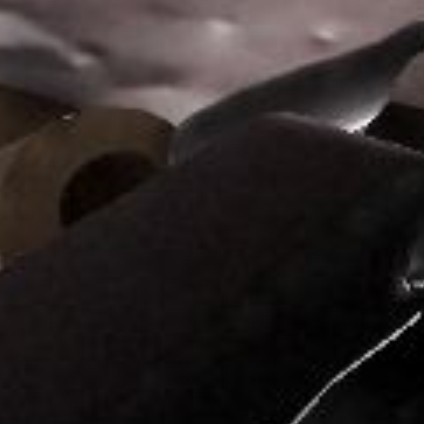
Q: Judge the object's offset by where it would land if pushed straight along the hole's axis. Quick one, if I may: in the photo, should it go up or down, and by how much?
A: Down, 3.6 mm
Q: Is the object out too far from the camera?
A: Yes
